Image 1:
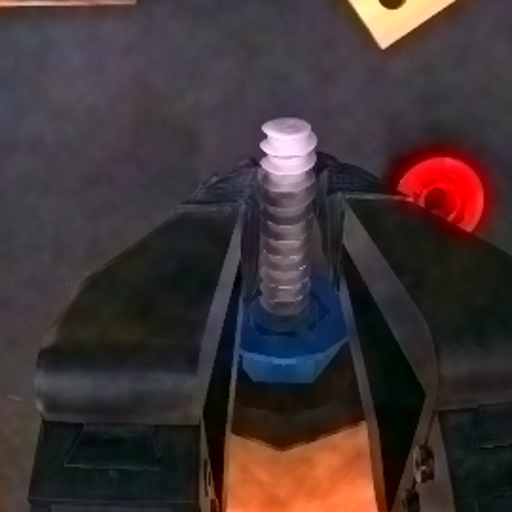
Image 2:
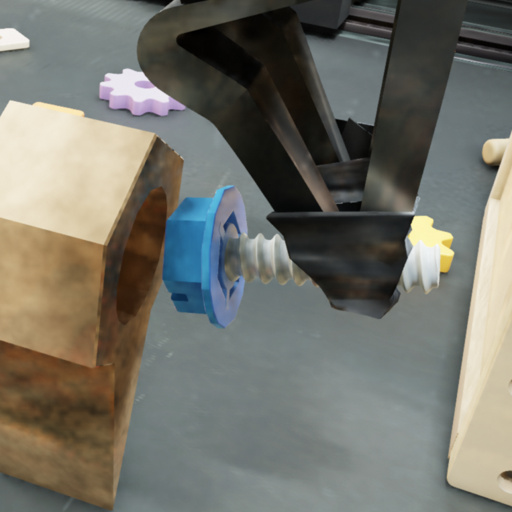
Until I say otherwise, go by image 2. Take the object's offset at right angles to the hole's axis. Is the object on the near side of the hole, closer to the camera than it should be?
Yes
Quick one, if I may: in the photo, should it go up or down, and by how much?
Down, 3 mm
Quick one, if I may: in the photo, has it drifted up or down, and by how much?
Up, 3 mm
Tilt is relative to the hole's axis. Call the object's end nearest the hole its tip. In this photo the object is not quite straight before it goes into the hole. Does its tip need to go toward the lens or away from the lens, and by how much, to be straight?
Toward the lens, 6.9°
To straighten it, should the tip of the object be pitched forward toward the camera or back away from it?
The tip should be pitched forward toward the camera.
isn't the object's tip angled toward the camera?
no
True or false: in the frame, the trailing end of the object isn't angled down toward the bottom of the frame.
True
